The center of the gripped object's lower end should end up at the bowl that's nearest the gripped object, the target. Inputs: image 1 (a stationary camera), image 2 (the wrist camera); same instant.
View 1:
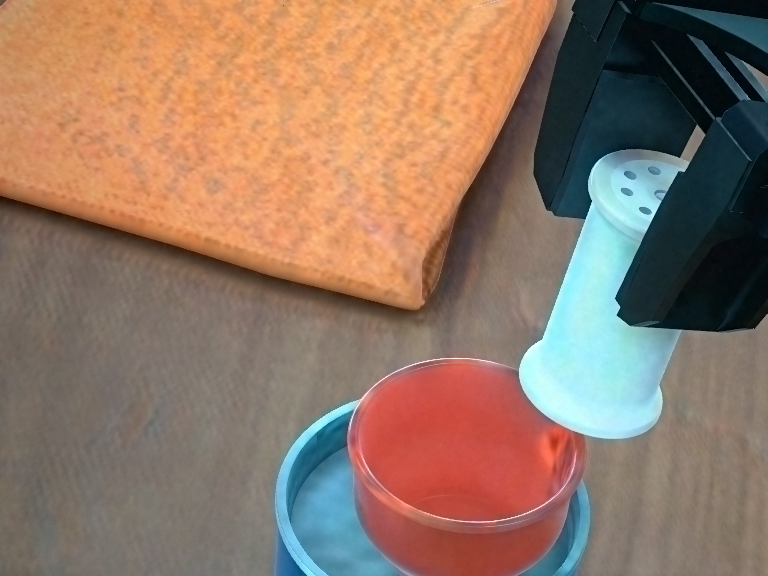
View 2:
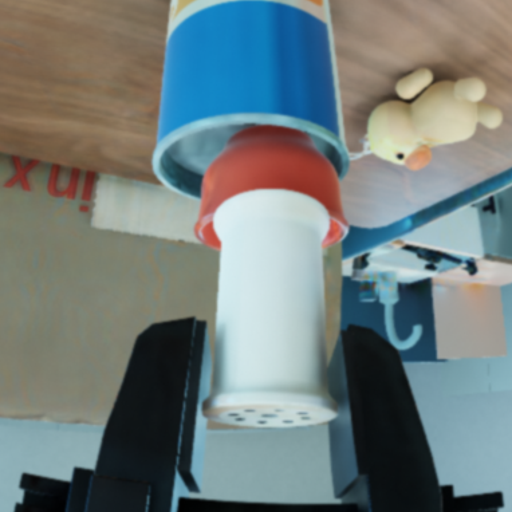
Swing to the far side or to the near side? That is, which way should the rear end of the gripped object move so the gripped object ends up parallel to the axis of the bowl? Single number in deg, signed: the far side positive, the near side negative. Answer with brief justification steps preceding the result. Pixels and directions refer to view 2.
If it were straight, the gripped object would be seen about 70° from end-on
It's seen about 58° from end-on
Its rear end leans 70 - 58 = 12° to the near side, so its leading end points to the far side
Final answer: 12
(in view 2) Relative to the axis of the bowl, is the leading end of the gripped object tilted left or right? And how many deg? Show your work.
Leading end at (271, 221)
30 mm back along its center line: (270, 334)
If it were straight, that would be at (273, 340)
The difference has a component of 2.3 px left
At about 4.34 px/mm, that's 2.3 / 4.34 = 0.5 mm
Its rear end leans asin(0.5 / 30) = 1° that way, so its leading end points right
Final answer: Right, 1 degree
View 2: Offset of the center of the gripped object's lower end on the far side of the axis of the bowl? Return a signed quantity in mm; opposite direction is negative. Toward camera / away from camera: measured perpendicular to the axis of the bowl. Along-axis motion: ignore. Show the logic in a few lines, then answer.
View 2: leading end at (271, 221), bowl at (271, 235)
View 1: leading end at (589, 390), bowl at (467, 439)
Let g be the gap along the axis, d the offset away from view 2's camera, and s the offset to the right in view 2
s ≈ 0.1 mm
In view 2 it looks -3.6 mm out along the axis: 0.95 g + 0.31 d = -3.6
In view 1 it looks 22.6 mm across the axis (right is positive): -0.86 d + 0.51 s = 22.6
Solving: g = 4.8 mm, d = -26.2 mm
Final answer: -26.2
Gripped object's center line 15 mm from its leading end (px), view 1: (612, 332)
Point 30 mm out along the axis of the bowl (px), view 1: (482, 329)
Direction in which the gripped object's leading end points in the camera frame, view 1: [-0.25, 0.77, 0.58]
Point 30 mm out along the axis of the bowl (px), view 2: (272, 334)
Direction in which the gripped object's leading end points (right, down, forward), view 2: [0.04, -0.82, 0.56]
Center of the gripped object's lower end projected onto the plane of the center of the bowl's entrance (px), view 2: (271, 203)
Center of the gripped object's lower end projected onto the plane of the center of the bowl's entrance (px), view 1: (586, 407)
